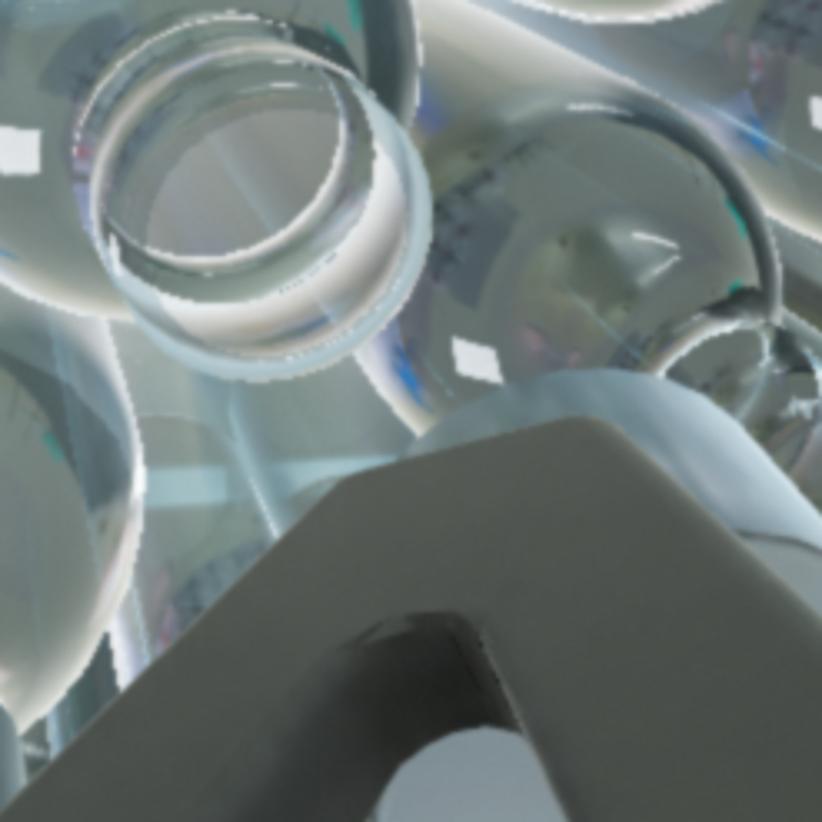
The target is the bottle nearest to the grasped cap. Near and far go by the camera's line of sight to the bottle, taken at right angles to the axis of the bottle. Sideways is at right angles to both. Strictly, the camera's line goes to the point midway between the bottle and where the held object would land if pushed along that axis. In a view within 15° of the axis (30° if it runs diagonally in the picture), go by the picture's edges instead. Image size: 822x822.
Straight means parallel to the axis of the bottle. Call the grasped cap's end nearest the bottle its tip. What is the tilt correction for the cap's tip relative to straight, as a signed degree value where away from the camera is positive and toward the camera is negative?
-8°
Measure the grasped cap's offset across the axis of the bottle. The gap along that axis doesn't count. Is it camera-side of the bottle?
No.
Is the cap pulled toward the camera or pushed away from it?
pushed
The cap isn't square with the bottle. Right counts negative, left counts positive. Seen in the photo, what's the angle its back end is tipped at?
8°
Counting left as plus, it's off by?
-1.8 mm
